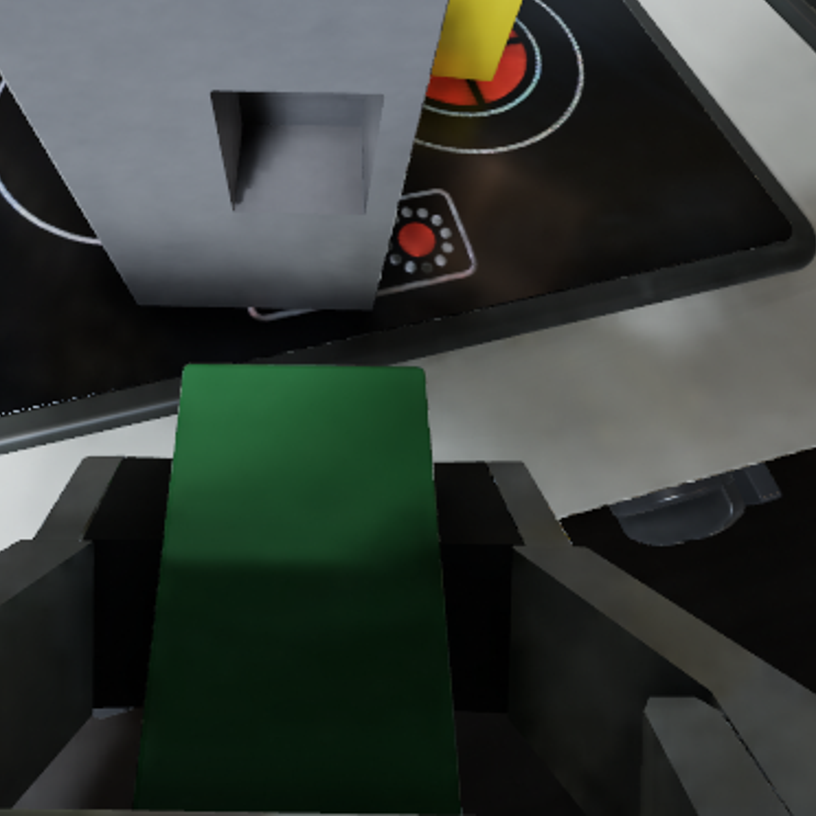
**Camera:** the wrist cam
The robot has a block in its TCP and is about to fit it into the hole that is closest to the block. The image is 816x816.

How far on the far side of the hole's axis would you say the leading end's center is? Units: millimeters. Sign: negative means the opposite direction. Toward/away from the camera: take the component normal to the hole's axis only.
-5

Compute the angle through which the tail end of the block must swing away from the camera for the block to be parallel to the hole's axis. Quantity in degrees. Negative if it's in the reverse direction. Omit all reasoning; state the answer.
-4

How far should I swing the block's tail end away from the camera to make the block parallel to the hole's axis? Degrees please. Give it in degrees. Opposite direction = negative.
-4
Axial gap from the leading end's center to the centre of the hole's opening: 40 mm
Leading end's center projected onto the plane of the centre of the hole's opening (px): (311, 146)

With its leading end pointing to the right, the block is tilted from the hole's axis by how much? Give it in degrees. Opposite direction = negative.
0

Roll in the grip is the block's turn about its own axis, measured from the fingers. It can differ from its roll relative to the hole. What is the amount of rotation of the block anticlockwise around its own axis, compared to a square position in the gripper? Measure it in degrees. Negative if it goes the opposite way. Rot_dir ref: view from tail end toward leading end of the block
1

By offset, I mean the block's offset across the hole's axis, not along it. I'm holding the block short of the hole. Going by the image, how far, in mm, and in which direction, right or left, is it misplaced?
2 mm, right

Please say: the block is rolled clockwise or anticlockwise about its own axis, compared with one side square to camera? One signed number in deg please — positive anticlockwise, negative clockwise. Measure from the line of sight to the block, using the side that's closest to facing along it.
1

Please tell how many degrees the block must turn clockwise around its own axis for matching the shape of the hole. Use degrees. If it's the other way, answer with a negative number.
0
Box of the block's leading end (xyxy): [182, 362, 425, 416]
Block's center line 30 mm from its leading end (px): (300, 695)
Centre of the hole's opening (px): (298, 161)
